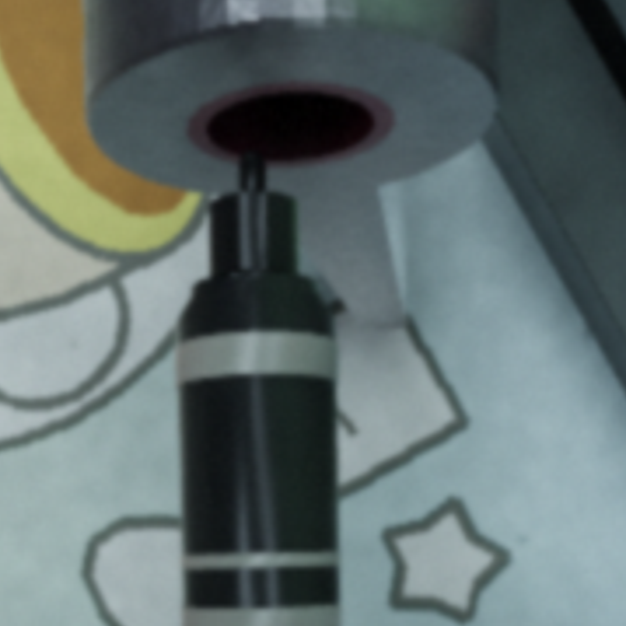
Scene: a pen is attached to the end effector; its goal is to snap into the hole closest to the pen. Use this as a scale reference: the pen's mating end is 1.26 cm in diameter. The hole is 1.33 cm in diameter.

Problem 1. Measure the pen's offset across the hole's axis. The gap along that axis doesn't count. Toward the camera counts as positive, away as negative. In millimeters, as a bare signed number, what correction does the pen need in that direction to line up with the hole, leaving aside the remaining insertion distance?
-3.0
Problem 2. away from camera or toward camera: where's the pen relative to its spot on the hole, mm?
toward camera, 3.0 mm
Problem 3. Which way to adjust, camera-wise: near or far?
Far.
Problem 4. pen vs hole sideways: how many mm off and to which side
3.0 mm, left
